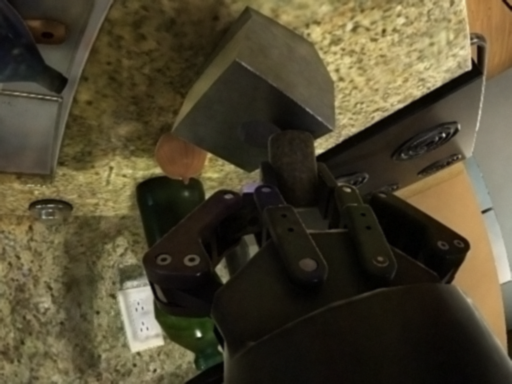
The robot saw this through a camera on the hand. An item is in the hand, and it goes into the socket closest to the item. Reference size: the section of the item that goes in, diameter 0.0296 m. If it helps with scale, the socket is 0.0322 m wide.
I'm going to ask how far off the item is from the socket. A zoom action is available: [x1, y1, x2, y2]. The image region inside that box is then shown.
[200, 70, 380, 250]
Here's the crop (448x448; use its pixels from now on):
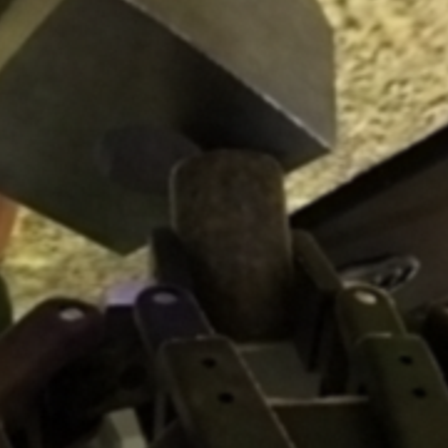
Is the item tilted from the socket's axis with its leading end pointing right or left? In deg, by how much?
Left, 11.8°
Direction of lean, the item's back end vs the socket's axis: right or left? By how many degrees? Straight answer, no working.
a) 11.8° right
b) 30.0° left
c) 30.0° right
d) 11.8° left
a
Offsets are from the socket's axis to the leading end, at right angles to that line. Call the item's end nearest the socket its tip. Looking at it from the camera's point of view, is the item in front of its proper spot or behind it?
front
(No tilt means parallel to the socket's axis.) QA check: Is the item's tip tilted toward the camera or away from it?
The tip is tilted 16.0° toward the camera.
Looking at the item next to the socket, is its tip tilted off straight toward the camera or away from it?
Its tip is tilted off toward the camera.
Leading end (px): [225, 164]
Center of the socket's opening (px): [150, 162]
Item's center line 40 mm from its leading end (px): [235, 316]
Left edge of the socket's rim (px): [92, 153]
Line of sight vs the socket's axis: 53.3°
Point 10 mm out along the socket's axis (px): [144, 191]
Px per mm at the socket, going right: 3.6
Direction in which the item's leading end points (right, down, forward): [-0.04, -0.99, 0.15]
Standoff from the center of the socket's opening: 4.2 mm
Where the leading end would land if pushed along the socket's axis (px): [226, 152]
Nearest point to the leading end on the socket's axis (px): [147, 174]
